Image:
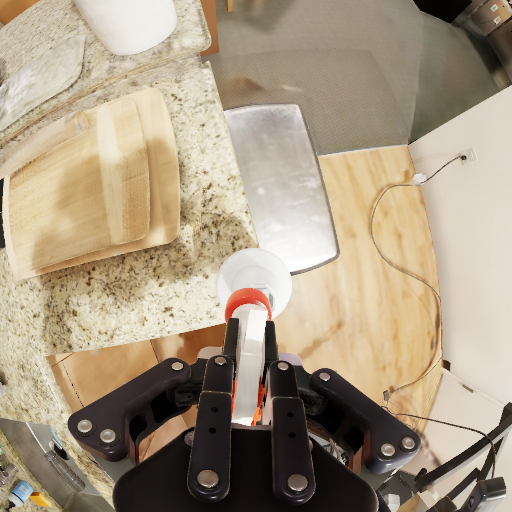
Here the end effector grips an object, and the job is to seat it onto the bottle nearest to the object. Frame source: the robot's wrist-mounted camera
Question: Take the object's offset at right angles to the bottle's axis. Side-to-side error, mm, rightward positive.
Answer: -9 mm
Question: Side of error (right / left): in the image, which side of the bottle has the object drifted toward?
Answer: Left
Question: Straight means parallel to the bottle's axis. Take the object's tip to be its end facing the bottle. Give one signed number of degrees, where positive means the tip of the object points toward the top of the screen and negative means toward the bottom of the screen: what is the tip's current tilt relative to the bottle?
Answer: 13.2
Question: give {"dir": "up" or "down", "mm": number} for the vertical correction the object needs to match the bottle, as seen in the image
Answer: {"dir": "up", "mm": 1}
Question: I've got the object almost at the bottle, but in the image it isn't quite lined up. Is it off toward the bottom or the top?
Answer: bottom
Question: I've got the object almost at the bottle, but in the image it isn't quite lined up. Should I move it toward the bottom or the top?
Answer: top
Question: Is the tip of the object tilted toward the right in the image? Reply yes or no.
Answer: yes
